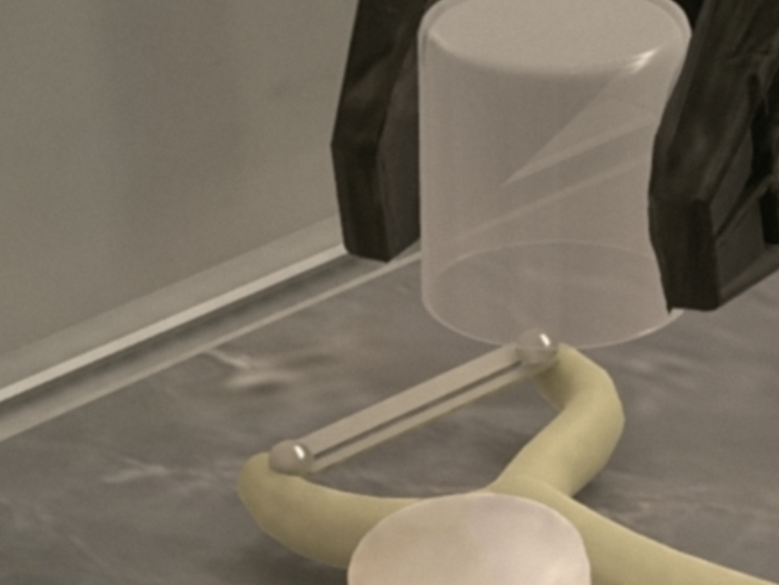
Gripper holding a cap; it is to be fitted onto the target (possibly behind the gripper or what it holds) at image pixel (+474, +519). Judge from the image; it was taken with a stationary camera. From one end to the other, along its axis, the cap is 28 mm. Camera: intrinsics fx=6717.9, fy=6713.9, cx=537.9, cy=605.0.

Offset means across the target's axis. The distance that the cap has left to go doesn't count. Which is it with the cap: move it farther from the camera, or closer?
Move it farther from the camera, 1 mm.
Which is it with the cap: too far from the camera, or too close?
Too close to the camera, 1 mm.
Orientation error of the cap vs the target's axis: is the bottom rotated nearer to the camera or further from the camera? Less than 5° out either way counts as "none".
none
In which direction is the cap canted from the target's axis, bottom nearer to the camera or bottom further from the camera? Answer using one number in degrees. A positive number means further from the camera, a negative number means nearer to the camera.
0
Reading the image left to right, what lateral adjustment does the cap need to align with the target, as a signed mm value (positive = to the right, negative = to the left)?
-8 mm
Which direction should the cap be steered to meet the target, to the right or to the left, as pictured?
It should be steered to the left.
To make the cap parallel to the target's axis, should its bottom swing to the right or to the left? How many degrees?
1° right
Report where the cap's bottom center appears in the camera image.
(556, 294)
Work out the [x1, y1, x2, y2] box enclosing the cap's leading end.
[422, 240, 691, 350]
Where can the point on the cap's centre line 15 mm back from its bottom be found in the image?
(555, 147)
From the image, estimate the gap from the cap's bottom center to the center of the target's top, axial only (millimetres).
24
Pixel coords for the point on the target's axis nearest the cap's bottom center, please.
(466, 291)
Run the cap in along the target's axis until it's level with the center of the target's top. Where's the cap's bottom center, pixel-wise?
(563, 522)
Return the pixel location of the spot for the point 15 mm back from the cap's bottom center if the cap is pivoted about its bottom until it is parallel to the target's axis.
(552, 148)
